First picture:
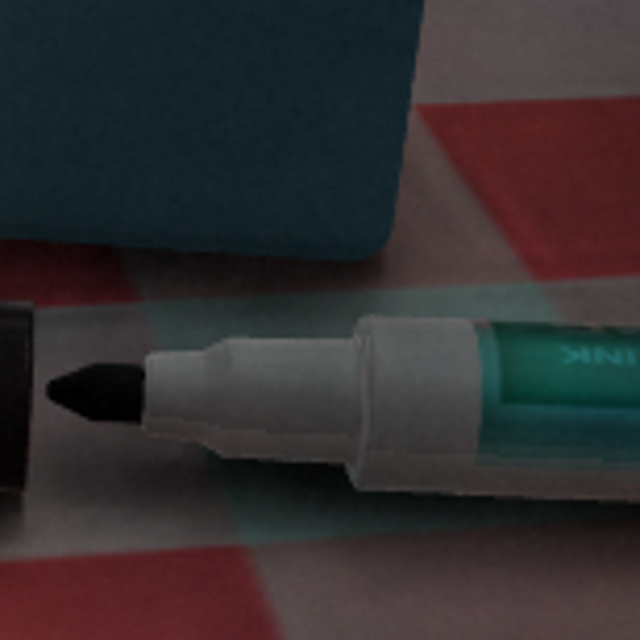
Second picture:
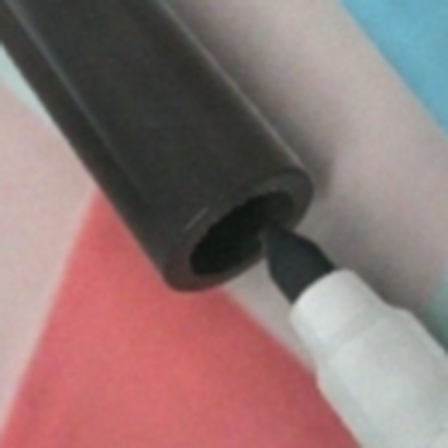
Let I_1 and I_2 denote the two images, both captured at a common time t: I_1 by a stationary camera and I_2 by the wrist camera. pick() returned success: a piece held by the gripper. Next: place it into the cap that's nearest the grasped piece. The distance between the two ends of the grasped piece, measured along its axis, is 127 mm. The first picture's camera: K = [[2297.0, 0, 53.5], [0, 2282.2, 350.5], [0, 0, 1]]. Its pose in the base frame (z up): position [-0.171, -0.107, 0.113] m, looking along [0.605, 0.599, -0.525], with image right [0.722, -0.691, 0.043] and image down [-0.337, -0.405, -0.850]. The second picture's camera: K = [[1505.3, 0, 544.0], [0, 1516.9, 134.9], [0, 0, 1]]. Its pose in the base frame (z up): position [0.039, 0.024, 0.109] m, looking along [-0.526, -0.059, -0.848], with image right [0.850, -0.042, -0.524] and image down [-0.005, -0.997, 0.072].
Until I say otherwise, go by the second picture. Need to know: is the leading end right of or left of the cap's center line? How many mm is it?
Right, 2.0 mm
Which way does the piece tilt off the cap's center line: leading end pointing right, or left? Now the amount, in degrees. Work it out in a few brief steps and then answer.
Leading end at (266, 227)
20 mm back along its center line: (400, 394)
If it were straight, that would be at (398, 396)
The difference has a component of 2.6 px right
At about 11.84 px/mm, that's 2.6 / 11.84 = 0.2 mm
Its tail end leans asin(0.2 / 20) = 1° that way, so its leading end points left
Answer: Left, 1°
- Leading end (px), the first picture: (46, 390)
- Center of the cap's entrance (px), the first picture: (31, 396)
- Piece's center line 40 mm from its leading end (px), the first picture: (516, 408)
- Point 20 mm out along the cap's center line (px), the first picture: (268, 408)
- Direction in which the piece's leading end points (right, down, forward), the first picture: [-1.00, -0.04, -0.01]
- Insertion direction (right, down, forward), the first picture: [-1.00, -0.05, 0.00]
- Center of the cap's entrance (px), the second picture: (242, 233)
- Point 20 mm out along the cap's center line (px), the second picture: (372, 402)
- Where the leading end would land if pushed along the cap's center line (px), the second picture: (258, 217)
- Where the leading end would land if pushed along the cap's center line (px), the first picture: (31, 389)
